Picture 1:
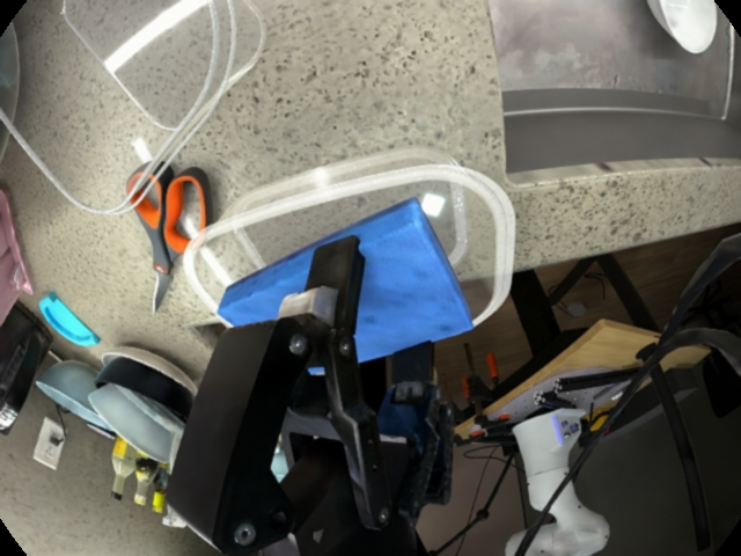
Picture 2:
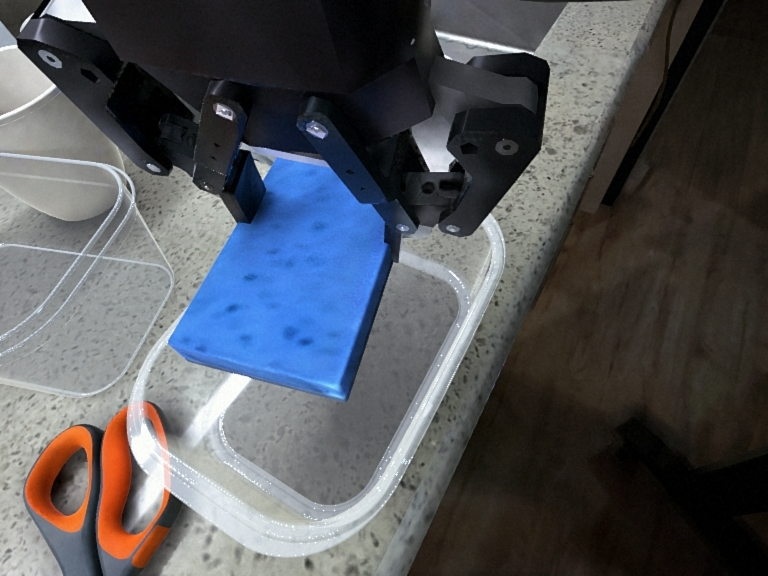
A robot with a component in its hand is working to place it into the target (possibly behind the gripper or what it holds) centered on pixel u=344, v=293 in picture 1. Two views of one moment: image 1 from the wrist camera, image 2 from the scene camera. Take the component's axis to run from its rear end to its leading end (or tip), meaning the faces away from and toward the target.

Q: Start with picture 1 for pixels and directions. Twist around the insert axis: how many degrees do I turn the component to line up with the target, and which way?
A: 14°, clockwise
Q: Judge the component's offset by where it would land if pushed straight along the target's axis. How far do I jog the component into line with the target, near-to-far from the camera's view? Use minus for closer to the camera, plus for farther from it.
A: +13.6 mm
